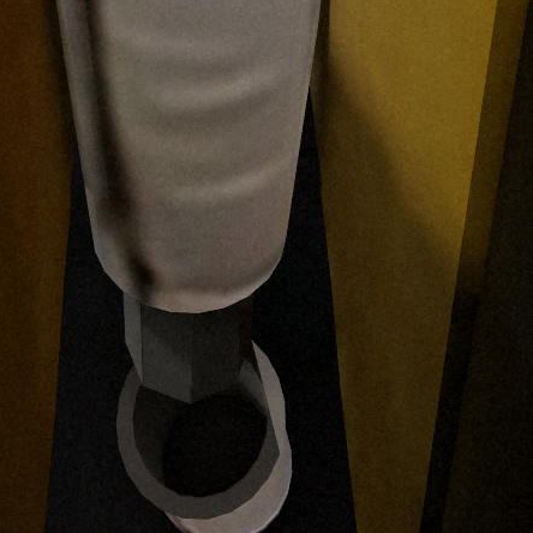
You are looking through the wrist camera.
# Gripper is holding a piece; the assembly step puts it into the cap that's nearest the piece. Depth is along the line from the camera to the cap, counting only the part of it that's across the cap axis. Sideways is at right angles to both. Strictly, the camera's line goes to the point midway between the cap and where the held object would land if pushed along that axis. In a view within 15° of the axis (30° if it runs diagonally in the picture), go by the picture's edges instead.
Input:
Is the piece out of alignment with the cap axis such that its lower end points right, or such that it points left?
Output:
Left

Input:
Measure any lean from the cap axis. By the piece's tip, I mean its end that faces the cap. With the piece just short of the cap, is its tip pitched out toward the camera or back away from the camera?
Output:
Out toward the camera

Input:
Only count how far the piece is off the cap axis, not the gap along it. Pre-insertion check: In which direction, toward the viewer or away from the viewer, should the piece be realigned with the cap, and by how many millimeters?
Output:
Toward the viewer, 6.8 mm

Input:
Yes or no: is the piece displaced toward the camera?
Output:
No
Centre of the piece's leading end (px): (188, 340)
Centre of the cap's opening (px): (199, 413)
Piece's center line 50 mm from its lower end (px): (188, 51)
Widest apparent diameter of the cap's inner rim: 156 px
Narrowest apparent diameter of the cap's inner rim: 134 px
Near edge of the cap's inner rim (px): (230, 488)
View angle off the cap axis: 18°
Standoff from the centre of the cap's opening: 6.5 mm
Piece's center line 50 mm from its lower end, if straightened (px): (110, 142)
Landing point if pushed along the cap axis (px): (195, 357)
